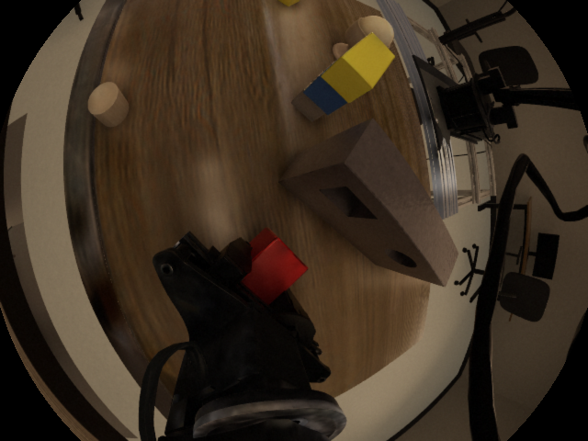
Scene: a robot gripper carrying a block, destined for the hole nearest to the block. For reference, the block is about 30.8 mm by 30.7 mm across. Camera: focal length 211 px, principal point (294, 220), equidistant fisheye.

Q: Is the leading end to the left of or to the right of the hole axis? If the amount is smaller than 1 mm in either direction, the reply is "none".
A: left
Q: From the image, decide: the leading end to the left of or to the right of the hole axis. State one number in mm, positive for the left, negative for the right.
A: 18
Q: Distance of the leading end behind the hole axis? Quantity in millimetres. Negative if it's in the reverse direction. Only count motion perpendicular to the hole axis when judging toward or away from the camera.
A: 10
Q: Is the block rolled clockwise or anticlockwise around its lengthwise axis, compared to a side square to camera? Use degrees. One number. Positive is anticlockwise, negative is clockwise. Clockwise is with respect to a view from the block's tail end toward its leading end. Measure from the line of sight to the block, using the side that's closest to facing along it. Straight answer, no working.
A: -24
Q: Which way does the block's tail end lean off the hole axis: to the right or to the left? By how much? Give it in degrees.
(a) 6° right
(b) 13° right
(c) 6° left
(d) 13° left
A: d
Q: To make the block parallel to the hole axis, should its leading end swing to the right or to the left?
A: left
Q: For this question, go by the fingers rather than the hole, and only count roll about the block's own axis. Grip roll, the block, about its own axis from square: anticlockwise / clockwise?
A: clockwise
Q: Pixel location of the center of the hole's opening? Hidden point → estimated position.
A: (347, 203)
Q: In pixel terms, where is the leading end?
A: (287, 246)
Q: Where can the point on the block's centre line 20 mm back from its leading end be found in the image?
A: (265, 267)
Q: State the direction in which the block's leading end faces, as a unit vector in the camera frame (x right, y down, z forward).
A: [0.72, -0.68, 0.13]
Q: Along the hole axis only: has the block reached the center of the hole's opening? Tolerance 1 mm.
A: no
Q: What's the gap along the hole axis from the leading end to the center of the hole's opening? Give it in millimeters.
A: 44 mm
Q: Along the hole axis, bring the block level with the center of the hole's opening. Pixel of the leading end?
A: (321, 193)
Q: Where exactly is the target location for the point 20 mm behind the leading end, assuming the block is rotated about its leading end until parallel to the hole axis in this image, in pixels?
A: (270, 271)
